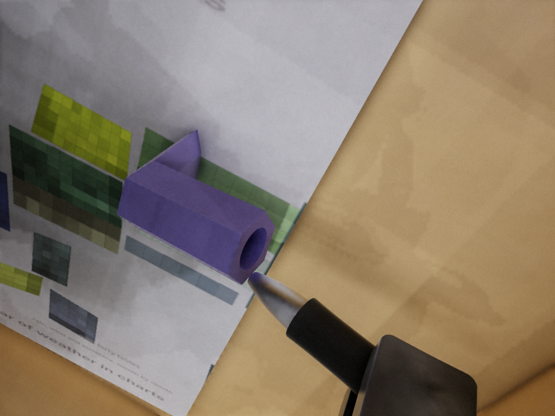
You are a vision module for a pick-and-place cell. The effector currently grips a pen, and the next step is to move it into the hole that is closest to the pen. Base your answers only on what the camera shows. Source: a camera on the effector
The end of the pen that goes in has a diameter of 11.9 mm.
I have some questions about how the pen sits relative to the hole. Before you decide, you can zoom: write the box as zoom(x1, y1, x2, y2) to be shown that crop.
zoom(90, 116, 390, 416)
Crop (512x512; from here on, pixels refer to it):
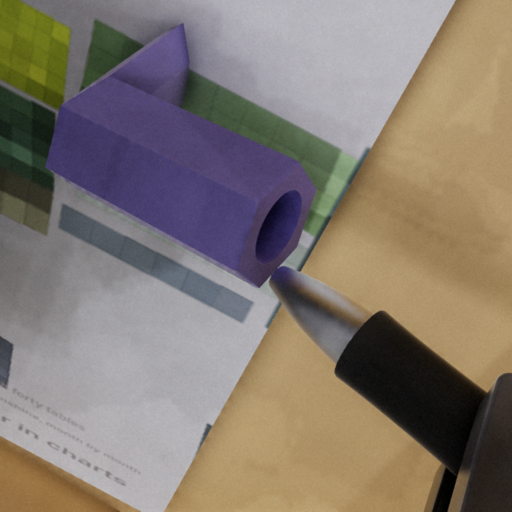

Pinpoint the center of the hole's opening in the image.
(279, 227)

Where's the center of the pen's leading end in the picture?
(275, 274)

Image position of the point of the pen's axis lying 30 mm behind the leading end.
(431, 400)

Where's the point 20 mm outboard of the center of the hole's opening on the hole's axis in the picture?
(388, 282)

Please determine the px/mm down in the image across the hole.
6.2

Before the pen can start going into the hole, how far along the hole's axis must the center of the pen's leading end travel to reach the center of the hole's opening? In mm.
3 mm

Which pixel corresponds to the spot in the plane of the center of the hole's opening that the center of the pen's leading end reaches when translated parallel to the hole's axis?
(258, 265)

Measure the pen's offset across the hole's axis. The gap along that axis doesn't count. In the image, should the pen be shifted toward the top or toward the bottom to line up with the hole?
Toward the top

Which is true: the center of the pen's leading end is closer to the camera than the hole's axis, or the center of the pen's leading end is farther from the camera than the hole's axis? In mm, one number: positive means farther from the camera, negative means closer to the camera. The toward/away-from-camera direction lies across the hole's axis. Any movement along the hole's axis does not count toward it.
0

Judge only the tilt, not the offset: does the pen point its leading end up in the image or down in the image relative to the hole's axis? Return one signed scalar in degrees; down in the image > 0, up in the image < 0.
-10

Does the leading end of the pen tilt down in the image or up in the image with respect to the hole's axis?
Up
